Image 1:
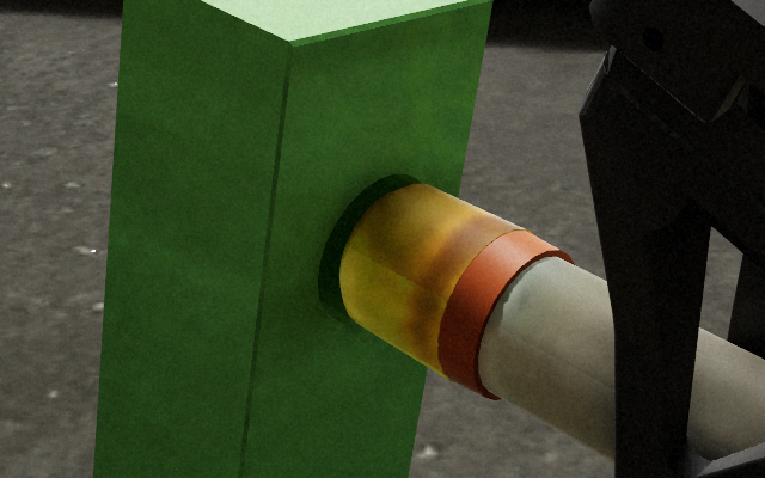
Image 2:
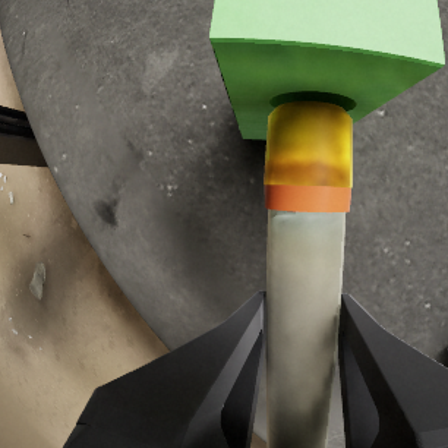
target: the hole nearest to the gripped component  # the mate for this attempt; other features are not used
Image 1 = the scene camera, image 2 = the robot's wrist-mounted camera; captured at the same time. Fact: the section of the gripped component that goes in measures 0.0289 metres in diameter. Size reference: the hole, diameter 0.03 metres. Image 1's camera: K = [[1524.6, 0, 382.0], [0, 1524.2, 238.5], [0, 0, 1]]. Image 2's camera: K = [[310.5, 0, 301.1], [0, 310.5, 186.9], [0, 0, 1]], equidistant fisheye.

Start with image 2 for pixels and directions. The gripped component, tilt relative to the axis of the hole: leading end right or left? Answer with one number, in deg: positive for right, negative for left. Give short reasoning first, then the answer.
Leading end at (310,111)
50 mm back along its center line: (305,259)
If it were straight, that would be at (305,259)
The difference has a component of 0.5 px left
At about 2.98 px/mm, that's 0.5 / 2.98 = 0.2 mm
Its back end leans asin(0.2 / 50) = 0° that way
Answer: 0

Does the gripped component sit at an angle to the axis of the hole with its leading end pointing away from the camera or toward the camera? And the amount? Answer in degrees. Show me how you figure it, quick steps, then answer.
If it were straight, the gripped component would be seen about 76° from end-on
It's seen about 75° from end-on
Its back end leans 76 - 75 = 1° toward the camera, so its leading end points away from the camera
Answer: Away, 1°

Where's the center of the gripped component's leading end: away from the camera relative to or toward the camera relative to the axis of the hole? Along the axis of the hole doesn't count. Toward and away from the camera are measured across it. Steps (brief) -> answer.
Image 2: leading end at (310,111), hole at (313,104)
Image 1: leading end at (384,249), hole at (375,249)
Let g be the gap along the axis, d the offset away from image 2's camera, and s the offset to the right in image 2
s ≈ -0.8 mm
In image 2 it looks 2.3 mm out along the axis: 0.96 g + 0.27 d = 2.3
In image 1 it looks -0.8 mm across the axis (down is positive): 0.74 d - 0.68 s = -0.8
Solving: g = 2.9 mm, d = -1.8 mm
Answer: Toward

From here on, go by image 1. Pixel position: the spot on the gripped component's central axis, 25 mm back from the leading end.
(490,306)

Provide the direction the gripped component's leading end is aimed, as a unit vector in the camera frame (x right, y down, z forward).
[-0.73, -0.39, 0.56]

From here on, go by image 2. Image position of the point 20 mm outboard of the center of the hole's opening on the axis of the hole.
(311,161)

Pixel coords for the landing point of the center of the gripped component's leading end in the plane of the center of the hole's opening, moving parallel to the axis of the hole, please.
(310,102)

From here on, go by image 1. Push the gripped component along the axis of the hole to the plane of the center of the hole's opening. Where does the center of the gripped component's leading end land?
(373,243)
